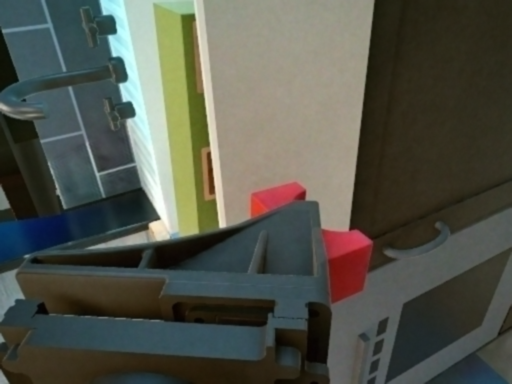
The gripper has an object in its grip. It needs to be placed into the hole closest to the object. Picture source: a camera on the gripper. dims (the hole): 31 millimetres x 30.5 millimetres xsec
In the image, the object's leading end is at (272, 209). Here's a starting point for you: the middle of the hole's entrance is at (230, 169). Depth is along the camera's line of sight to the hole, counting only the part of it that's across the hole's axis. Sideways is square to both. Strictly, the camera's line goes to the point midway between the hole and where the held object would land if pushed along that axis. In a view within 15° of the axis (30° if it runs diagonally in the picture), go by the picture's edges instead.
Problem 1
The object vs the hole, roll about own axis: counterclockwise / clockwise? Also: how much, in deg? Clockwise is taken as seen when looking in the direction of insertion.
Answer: 1° clockwise
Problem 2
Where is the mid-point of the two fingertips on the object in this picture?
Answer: (303, 229)
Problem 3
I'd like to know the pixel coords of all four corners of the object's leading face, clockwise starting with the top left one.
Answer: (249, 192), (296, 180), (292, 224), (249, 237)
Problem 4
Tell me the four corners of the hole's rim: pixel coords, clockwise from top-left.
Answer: (206, 152), (251, 142), (251, 184), (209, 195)
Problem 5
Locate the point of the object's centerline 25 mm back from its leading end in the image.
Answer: (297, 234)
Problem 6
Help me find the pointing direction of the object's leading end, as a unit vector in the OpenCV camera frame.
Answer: [-0.47, -0.46, 0.75]
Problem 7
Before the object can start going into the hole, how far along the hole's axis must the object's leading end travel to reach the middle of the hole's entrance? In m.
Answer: 0.0539 m
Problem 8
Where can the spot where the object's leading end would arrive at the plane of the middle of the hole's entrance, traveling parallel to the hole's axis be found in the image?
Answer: (230, 167)
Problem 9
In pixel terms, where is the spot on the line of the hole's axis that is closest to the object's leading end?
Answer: (271, 211)
